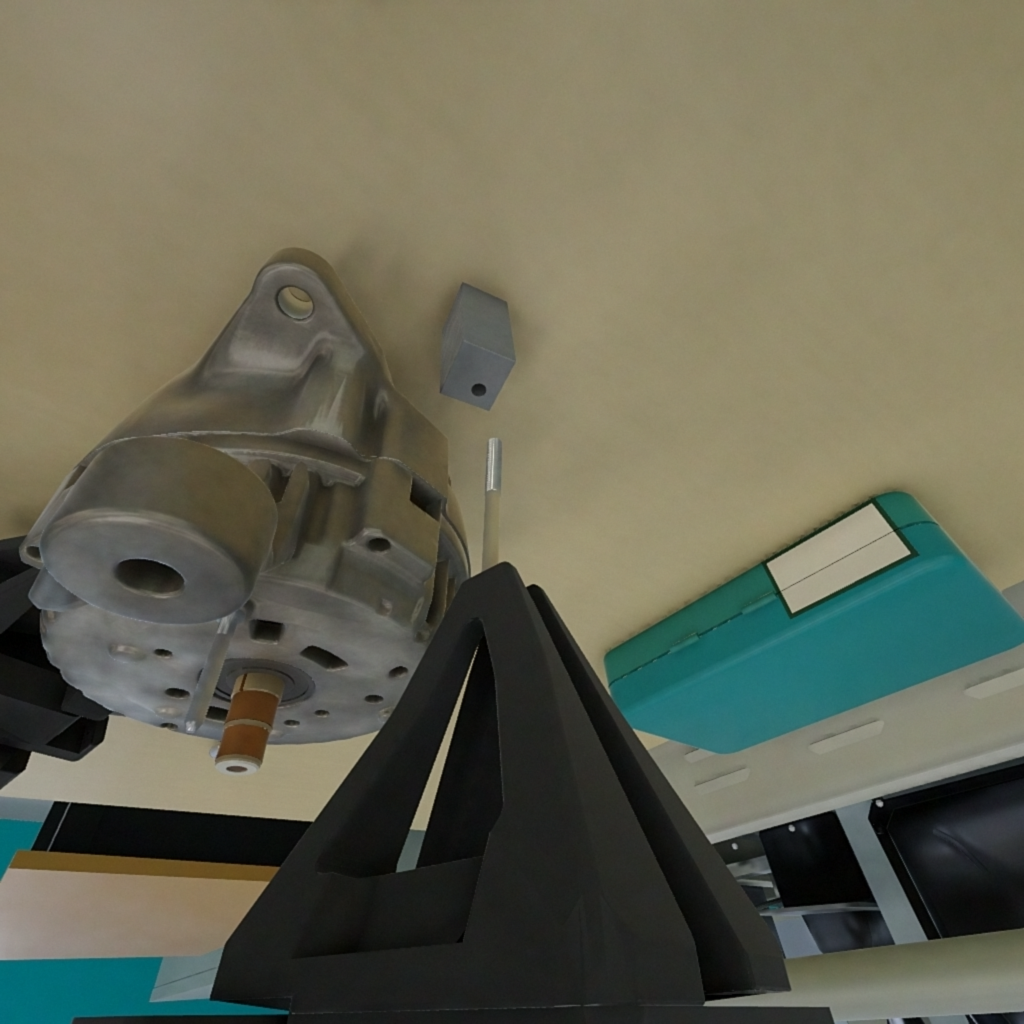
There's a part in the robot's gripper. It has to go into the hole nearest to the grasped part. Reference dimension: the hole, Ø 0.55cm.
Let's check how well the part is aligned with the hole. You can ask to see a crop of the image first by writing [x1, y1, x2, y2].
[410, 360, 560, 510]
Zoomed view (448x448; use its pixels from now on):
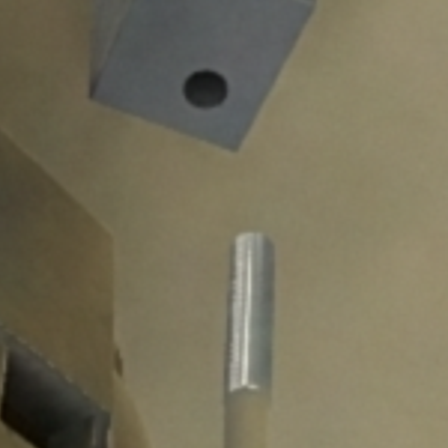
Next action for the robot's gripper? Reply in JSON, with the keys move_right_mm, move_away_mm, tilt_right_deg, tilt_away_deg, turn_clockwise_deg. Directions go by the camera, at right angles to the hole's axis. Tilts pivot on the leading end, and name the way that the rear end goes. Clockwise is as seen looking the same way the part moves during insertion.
{"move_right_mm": -4.2, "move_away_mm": -0.9, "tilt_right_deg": 4, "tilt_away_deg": 0, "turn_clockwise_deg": 0}
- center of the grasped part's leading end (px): (252,246)
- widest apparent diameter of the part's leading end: 45 px
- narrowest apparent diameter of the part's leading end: 35 px
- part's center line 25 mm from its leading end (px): (247,408)
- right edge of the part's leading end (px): (275,245)
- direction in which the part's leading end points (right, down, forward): [0.00, -0.72, 0.69]
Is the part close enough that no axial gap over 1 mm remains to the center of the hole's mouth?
no
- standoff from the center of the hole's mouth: 29 mm
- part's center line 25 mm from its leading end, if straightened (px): (266,408)
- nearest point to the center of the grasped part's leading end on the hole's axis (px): (213,242)
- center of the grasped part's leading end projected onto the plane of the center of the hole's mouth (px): (240,94)
